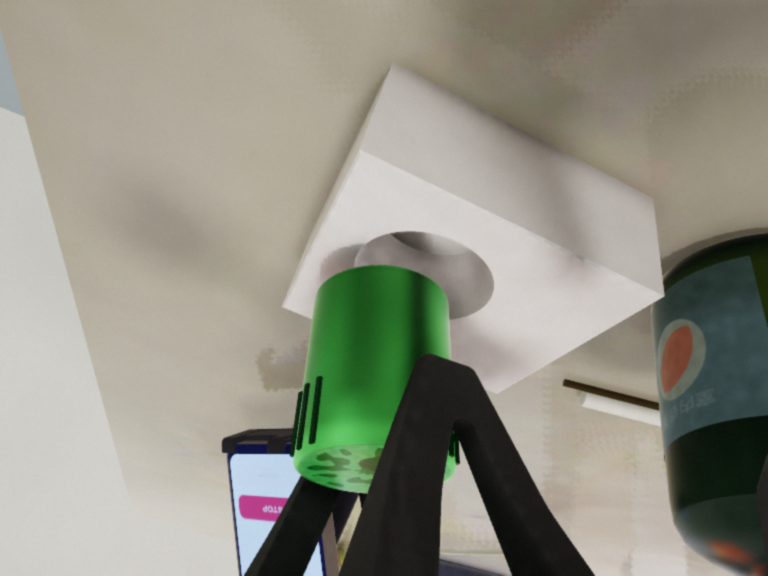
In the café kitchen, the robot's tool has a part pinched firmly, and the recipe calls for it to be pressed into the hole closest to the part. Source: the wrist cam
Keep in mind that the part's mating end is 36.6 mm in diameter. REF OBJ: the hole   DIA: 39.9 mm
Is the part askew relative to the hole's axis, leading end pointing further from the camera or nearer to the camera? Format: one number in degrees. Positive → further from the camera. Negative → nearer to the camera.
2

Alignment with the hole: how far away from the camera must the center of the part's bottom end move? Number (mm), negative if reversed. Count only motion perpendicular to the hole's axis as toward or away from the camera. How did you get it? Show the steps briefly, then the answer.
Leading end at (381, 306), hole at (422, 280)
Gap along the axis ≈ 10.7 mm
Pushed straight in, it lands at (389, 275)
Its miss has a component of 3.6 px further from the camera
Scale that way ≈ 2.1 px/mm
Offset = 3.6 / 2.1 = 1.7 mm
Answer: -1.7

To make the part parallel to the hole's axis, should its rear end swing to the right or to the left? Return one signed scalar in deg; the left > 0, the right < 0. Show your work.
Leading end at (381, 306)
30 mm back along its center line: (376, 408)
If it were straight, that would be at (354, 406)
The difference has a component of 22.3 px to the right
At about 4.14 px/mm, that's 22.3 / 4.14 = 5.4 mm
Its rear end leans asin(5.4 / 30) = 10° that way, so its leading end points to the left
Answer: 10

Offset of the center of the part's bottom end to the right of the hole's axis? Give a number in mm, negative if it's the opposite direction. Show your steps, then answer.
Leading end at (381, 306), hole at (422, 280)
Gap along the axis ≈ 10.7 mm
Pushed straight in, it lands at (389, 275)
Its miss has a component of 33.0 px to the left
Scale that way ≈ 3.51 px/mm
Offset = 33.0 / 3.51 = 9.4 mm
Answer: -9.4
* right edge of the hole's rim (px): (491, 297)
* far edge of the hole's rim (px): (411, 317)
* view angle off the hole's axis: 53°
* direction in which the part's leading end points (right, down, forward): [0.03, -0.80, 0.60]
